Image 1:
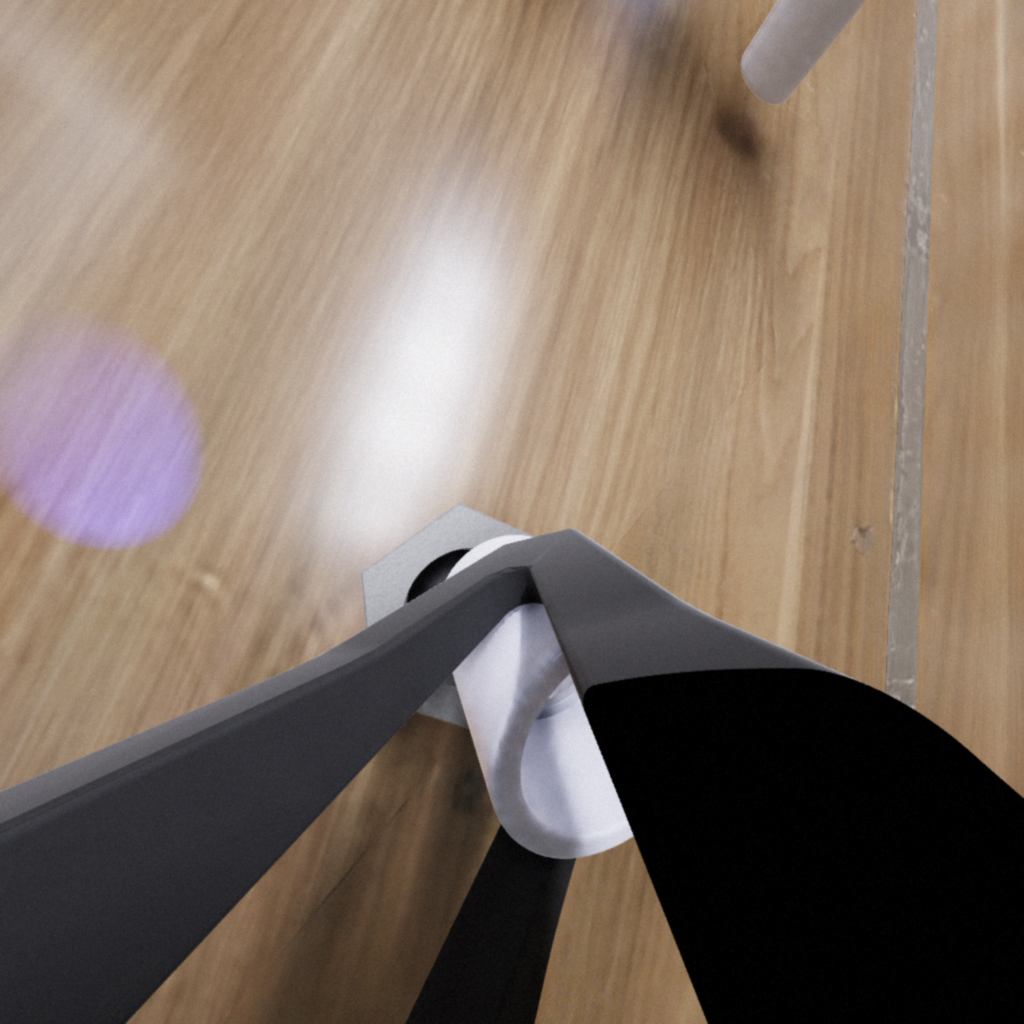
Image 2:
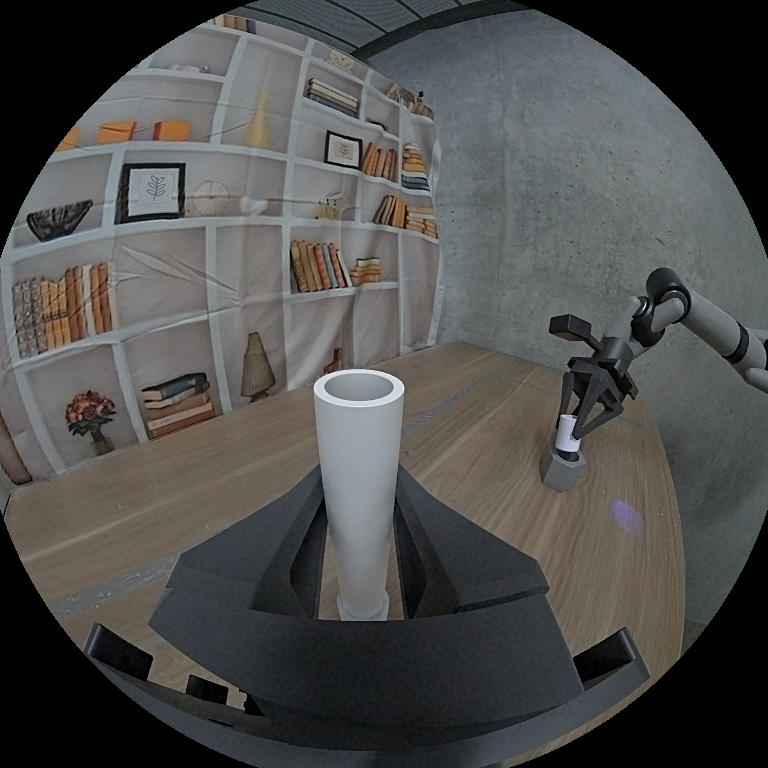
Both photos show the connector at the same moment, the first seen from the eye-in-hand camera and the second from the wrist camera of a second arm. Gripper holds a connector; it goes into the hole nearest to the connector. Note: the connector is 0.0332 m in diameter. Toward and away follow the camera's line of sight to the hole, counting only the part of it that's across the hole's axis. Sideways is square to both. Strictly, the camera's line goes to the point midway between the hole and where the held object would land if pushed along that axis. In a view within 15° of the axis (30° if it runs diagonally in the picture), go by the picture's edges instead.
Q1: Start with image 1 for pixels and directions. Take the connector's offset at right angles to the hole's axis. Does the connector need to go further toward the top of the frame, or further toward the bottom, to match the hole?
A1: Further toward the bottom

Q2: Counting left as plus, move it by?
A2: 6.8 mm

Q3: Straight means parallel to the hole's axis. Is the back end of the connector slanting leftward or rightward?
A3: It slants rightward.

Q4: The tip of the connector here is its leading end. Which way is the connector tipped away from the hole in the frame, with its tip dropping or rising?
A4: rising
